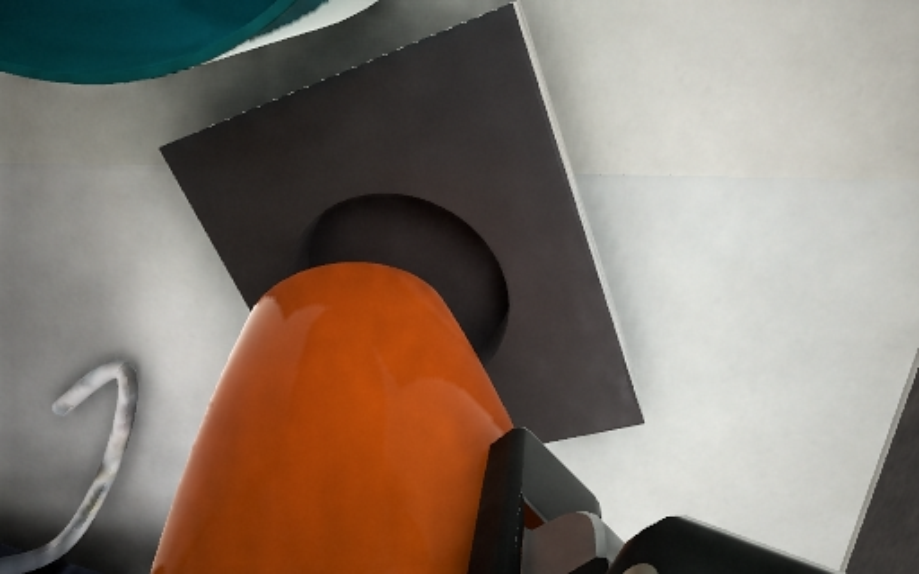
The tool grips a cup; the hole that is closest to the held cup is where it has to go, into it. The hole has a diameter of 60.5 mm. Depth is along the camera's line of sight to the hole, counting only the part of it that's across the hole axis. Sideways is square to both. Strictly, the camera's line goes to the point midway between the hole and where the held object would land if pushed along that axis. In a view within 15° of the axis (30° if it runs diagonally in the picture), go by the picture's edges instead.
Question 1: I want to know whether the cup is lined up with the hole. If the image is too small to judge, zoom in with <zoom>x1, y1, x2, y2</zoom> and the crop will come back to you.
<zoom>0, 14, 560, 574</zoom>
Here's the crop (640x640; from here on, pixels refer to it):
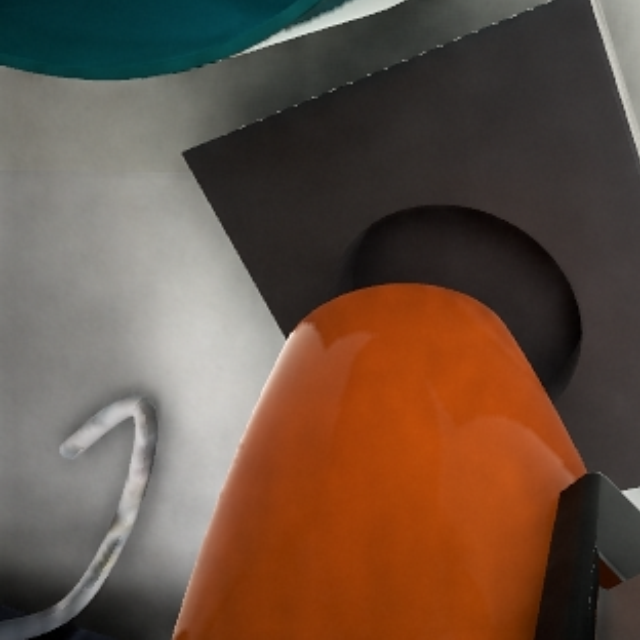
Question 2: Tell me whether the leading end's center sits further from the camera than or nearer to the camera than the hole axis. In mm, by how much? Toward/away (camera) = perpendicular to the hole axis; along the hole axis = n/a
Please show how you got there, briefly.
Leading end at (401,365), hole at (452,329)
Gap along the axis ≈ 11.0 mm
Pushed straight in, it lands at (415,342)
Its miss has a component of 28.9 px further from the camera
Scale that way ≈ 3.61 px/mm
Offset = 28.9 / 3.61 = 8.0 mm
Answer: 8.0 mm further
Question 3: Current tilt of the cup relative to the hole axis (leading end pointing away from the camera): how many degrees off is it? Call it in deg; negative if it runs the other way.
-8
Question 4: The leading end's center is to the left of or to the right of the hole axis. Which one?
left
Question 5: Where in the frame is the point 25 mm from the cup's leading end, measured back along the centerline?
(406,459)
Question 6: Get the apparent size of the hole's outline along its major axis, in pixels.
261
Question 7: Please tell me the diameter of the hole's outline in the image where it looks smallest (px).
223
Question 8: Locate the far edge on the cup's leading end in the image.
(359,432)
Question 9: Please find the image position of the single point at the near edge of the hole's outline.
(512,223)
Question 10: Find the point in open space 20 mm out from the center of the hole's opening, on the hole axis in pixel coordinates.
(429,373)
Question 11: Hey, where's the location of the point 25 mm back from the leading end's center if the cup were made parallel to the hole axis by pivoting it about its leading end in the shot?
(362,431)
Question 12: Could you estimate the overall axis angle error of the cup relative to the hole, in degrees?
26
